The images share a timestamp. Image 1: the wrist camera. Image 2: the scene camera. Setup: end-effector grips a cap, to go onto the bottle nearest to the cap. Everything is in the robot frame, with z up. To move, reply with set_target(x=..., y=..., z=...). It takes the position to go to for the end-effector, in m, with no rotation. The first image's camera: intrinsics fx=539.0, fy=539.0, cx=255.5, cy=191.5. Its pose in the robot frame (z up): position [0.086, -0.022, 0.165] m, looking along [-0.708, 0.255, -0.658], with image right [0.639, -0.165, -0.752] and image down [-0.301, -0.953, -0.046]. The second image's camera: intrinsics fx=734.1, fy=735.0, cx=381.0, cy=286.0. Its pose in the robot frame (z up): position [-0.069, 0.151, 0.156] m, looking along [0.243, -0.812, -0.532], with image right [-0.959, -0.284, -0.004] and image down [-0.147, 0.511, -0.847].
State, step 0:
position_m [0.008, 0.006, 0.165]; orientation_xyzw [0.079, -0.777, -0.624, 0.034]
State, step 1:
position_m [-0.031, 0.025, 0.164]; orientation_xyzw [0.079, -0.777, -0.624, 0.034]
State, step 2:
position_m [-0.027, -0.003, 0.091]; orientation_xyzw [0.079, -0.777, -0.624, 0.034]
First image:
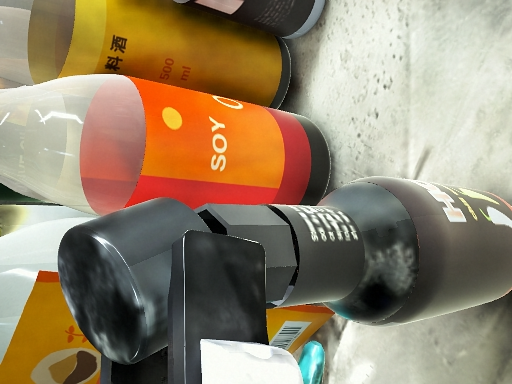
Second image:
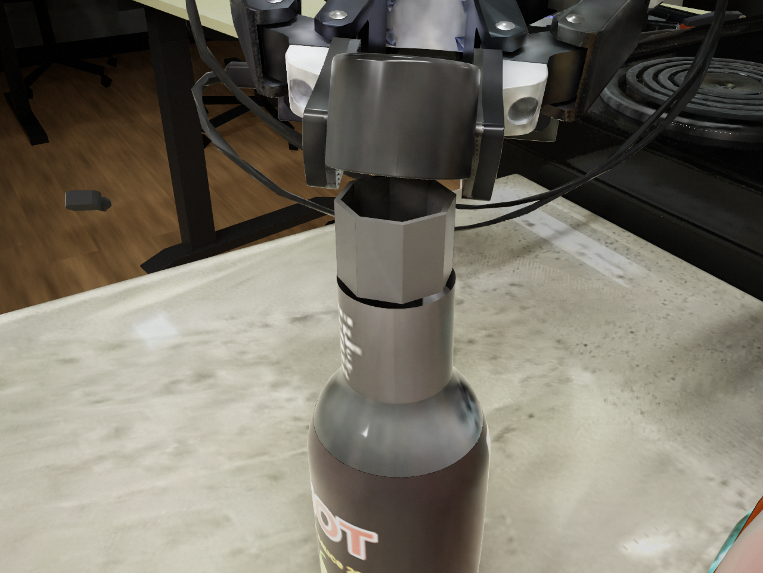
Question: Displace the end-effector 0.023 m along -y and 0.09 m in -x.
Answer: set_target(x=-0.117, y=-0.026, z=0.091)
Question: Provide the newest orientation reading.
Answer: [0.079, -0.777, -0.624, 0.034]
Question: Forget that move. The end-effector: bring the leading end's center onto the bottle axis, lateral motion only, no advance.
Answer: set_target(x=-0.027, y=-0.003, z=0.091)
